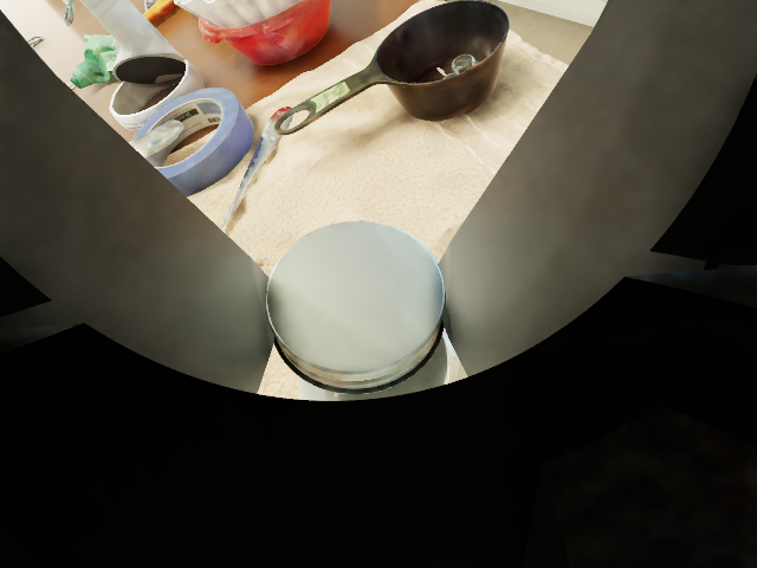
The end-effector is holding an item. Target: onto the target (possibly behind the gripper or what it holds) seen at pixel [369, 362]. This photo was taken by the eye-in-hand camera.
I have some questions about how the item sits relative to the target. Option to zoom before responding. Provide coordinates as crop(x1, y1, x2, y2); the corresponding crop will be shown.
crop(240, 190, 570, 520)
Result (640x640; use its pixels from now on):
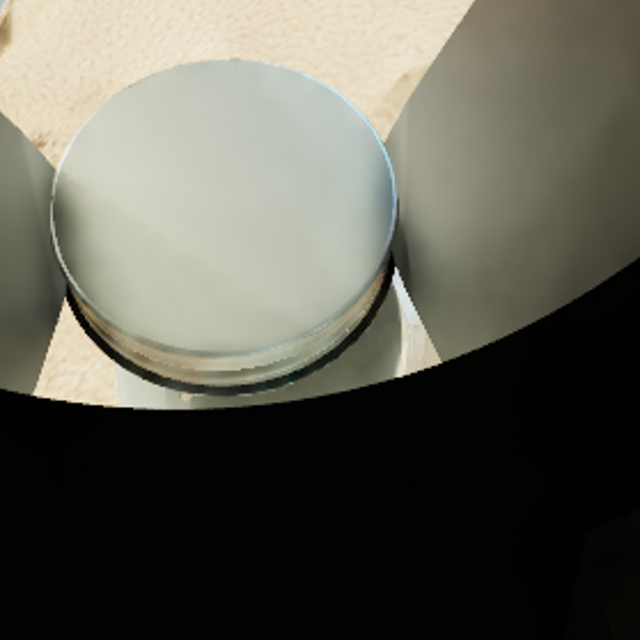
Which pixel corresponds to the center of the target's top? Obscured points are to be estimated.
[250, 333]
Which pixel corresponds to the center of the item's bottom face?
[228, 232]
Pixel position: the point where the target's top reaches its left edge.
[111, 348]
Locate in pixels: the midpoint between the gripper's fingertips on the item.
[216, 196]
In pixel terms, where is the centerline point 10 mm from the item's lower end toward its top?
[223, 190]
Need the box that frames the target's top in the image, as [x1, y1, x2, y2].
[113, 202, 401, 494]
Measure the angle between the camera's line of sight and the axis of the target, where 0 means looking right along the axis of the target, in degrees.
27
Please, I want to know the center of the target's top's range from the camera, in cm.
10.5 cm
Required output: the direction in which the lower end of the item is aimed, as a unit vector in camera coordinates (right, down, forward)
[0.01, 0.54, 0.84]
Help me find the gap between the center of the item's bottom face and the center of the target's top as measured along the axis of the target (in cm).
0.62
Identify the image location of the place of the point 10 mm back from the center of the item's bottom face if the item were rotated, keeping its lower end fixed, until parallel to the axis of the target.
[201, 194]
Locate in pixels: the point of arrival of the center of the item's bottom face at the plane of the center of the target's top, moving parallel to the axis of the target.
[242, 252]
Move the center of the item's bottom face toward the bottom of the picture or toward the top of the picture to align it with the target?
down
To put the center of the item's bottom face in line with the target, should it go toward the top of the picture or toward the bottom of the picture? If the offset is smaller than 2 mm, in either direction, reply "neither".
down
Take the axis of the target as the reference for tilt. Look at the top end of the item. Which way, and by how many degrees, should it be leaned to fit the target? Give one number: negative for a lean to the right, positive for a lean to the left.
+15°
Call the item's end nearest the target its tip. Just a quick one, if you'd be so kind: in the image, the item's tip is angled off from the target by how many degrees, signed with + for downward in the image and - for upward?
+2°
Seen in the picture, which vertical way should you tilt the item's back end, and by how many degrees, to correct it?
Down, 2°
